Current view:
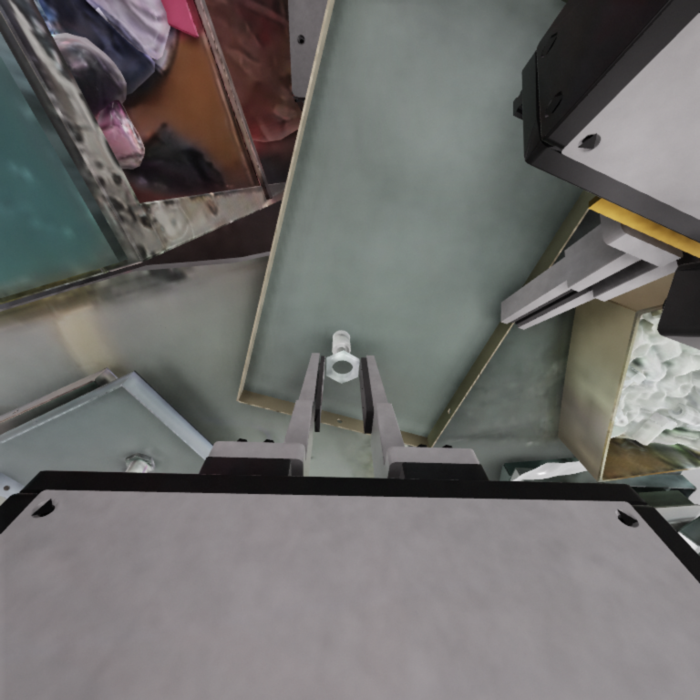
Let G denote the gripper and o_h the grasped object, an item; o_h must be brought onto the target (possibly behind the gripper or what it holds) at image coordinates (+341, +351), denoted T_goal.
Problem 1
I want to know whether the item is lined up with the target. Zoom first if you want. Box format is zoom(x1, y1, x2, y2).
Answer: zoom(300, 300, 400, 400)
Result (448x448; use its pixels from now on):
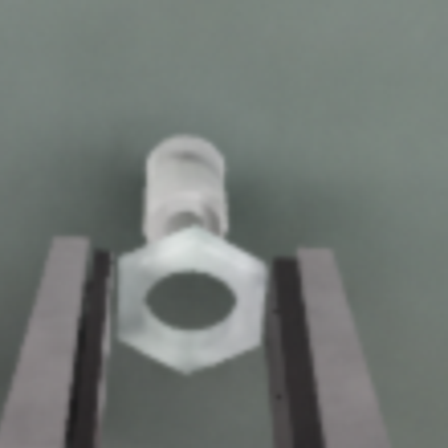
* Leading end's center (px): (190, 292)
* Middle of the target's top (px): (185, 230)
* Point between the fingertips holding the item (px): (190, 295)
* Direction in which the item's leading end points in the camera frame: [-0.01, -0.53, 0.85]
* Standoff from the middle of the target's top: 20.5 mm
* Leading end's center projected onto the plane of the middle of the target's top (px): (189, 211)
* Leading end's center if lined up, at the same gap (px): (186, 312)
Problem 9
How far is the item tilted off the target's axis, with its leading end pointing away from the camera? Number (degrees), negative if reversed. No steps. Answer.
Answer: -3.3
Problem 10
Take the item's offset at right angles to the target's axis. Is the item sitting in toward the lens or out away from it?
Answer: in
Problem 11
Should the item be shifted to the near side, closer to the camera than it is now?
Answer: No
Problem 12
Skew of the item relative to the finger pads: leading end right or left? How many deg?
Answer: Unclear from this view: probably between 17.0° left and 15.0° right. A closer look or another angle would help.
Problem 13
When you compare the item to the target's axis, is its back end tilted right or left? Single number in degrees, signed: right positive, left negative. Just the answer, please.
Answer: -1.0
